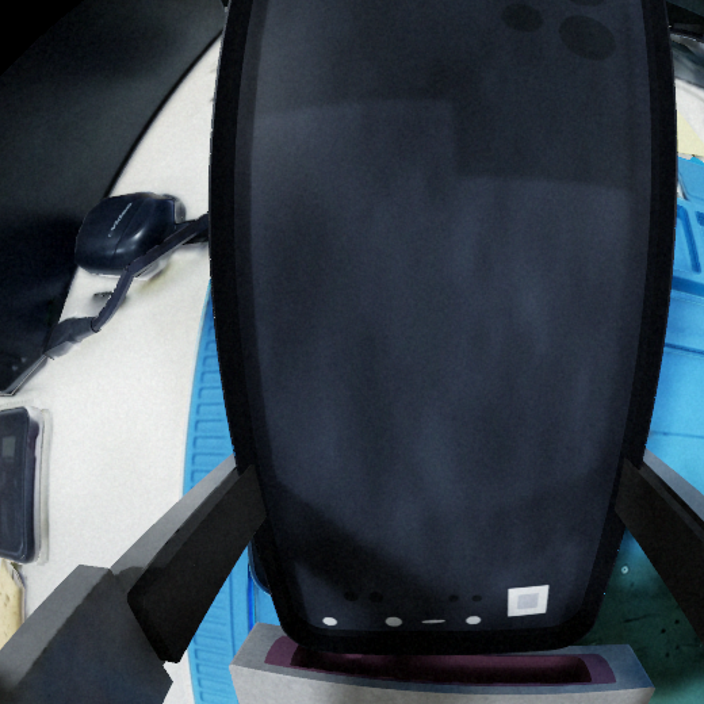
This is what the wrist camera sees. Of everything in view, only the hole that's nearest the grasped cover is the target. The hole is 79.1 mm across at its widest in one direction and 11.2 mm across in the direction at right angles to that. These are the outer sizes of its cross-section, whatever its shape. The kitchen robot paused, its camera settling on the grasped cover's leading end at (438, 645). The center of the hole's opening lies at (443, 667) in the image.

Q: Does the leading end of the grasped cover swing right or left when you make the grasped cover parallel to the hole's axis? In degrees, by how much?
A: 3° left

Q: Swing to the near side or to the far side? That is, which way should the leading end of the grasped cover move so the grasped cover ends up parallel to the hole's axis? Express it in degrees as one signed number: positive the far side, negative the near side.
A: -12

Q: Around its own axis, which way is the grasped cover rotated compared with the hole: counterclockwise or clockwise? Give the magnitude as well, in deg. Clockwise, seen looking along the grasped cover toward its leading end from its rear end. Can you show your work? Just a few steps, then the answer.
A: Across its leading end, its midline runs from (308, 641) to (566, 639)
Matched to the hole, that would run from (309, 638) to (567, 643)
So it's rolled about 2° counterclockwise
=> 2° counterclockwise
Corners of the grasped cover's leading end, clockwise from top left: (311, 631), (562, 629), (569, 650), (305, 653)
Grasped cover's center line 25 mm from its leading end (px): (439, 570)
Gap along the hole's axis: 7.3 mm
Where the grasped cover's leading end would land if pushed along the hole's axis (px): (436, 667)
